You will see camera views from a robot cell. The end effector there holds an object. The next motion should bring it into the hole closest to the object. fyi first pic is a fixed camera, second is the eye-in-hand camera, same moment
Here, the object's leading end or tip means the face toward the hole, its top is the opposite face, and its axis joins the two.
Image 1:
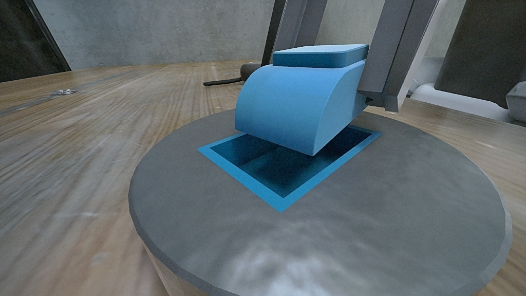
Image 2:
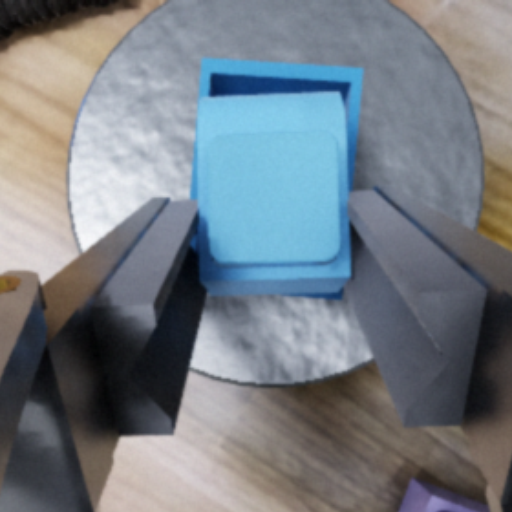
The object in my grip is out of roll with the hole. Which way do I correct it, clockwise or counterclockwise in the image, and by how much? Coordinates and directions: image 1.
Clockwise, by 6.4°.

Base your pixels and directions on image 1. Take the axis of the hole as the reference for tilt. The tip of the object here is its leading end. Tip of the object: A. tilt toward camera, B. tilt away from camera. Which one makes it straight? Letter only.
A

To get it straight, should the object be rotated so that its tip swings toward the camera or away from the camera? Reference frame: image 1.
Toward the camera

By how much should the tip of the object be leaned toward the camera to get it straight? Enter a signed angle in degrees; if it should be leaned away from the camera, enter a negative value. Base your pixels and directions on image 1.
2.9°

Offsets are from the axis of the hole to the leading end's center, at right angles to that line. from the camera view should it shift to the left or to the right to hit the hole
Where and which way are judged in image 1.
to the left

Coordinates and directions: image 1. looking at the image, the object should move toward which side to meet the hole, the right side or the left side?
the left side

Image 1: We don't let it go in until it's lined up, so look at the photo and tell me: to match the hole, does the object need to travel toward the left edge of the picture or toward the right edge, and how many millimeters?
Toward the left edge, 4.1 mm

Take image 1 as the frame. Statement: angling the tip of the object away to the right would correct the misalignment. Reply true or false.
false

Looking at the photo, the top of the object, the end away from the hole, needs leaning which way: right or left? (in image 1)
right

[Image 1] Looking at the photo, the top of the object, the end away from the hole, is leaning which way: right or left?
left

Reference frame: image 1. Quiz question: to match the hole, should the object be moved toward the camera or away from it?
Toward it
